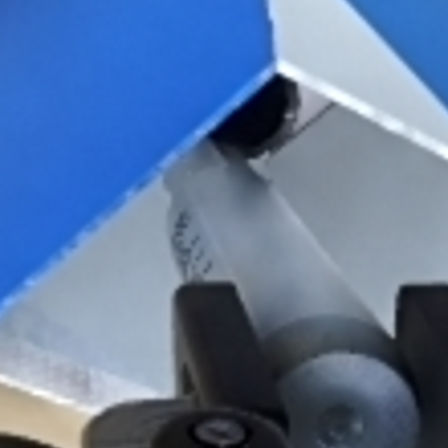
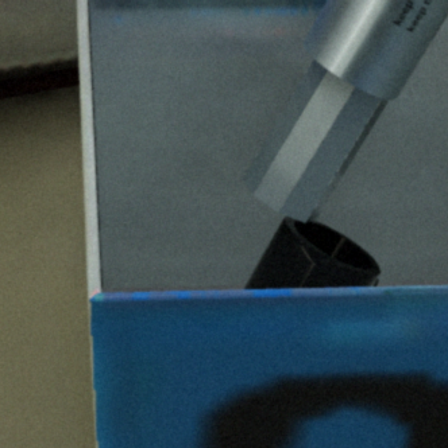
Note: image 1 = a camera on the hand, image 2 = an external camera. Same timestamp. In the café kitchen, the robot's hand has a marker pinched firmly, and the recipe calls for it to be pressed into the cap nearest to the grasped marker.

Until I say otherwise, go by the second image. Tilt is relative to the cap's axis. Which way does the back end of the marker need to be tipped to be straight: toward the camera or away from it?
The back end needs to be tipped away from the camera.
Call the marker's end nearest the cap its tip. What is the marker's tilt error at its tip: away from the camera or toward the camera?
The tip is off by 2° away from the camera.
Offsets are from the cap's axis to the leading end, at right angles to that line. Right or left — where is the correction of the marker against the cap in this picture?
Right
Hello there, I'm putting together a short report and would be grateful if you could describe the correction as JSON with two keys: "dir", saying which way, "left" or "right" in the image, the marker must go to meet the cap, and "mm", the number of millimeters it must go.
{"dir": "right", "mm": 13.6}
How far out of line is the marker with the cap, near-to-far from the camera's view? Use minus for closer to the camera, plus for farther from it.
-7.8 mm
